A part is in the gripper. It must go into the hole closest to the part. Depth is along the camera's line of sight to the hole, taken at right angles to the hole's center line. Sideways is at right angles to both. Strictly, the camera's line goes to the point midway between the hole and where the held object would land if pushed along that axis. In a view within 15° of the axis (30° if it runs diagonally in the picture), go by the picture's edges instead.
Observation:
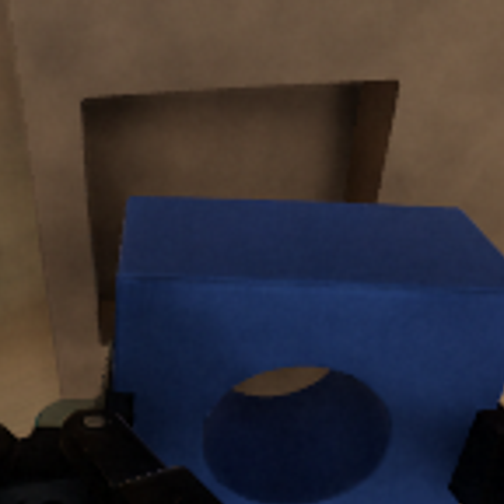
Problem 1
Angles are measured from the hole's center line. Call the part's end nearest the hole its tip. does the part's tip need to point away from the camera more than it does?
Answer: no

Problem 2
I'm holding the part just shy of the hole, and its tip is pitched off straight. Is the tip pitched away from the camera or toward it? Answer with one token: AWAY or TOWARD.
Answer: AWAY

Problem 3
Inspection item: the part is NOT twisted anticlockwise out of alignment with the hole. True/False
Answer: True

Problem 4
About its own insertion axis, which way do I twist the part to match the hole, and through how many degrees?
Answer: Counterclockwise, through 3 degrees.

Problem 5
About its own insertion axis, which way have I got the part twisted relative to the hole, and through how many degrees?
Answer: Clockwise, through 3 degrees.

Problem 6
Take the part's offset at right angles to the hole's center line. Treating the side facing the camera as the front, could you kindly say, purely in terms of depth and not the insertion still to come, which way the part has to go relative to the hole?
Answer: Toward the front

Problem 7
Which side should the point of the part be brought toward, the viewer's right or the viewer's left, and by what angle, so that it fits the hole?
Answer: The viewer's left, 4°

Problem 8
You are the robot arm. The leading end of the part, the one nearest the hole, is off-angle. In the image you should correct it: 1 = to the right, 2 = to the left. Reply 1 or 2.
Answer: 2
